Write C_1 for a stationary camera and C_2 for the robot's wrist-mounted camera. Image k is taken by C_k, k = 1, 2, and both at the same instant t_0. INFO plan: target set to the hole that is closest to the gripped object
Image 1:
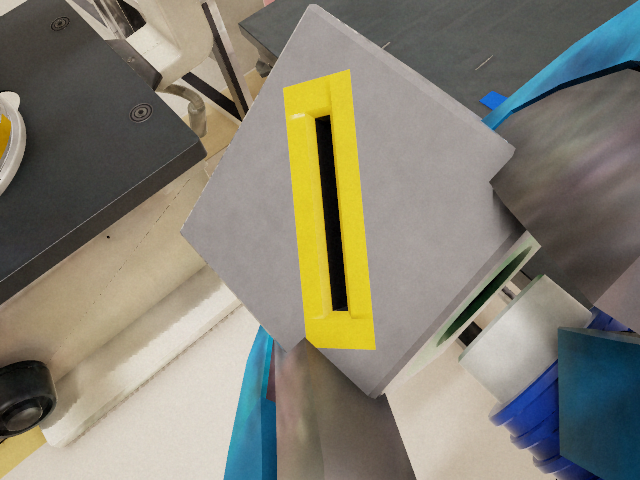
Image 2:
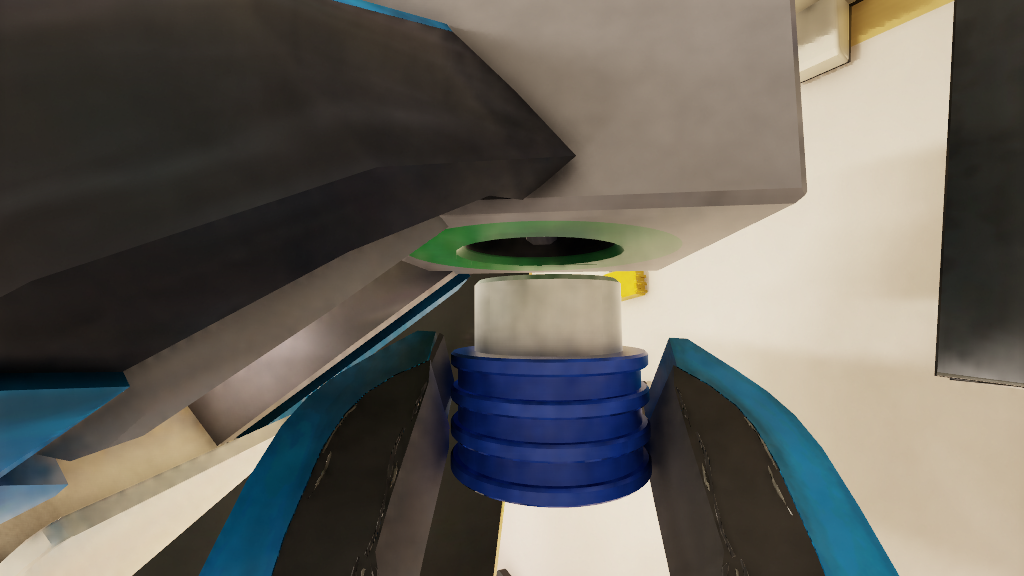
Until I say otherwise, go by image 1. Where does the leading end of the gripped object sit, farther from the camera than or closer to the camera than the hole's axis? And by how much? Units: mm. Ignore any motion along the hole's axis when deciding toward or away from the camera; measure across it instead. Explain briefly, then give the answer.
Image 1: leading end at (498, 316), hole at (483, 296)
Image 2: leading end at (546, 281), hole at (538, 253)
Let g be the gap along the axis, d the offset away from image 1's camera, and s the offset downward in image 1
s ≈ 1.4 mm
In image 1 it looks 6.2 mm out along the axis: 1.0 g + 0.06 d = 6.2
In image 2 it looks 1.7 mm across the axis (right is positive): 0.98 d - 0.22 s = 1.7
Solving: g = 6.1 mm, d = 2.0 mm
=> 2.0 mm farther

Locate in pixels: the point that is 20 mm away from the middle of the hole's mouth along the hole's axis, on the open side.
(546, 351)

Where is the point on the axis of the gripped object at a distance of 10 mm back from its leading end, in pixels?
(529, 344)

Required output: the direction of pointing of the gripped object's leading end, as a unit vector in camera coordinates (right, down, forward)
[-0.67, -0.65, 0.36]

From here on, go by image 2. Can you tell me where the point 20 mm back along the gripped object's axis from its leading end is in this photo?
(547, 372)

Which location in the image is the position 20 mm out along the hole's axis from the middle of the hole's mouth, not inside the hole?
(539, 344)

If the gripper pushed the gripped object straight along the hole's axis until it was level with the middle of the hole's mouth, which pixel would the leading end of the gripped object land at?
(545, 254)

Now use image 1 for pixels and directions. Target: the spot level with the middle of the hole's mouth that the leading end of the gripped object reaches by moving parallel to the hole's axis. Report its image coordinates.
(479, 300)

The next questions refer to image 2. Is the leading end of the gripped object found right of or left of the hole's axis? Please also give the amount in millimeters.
1.7 mm right

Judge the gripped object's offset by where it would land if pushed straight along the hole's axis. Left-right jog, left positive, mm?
1.7 mm
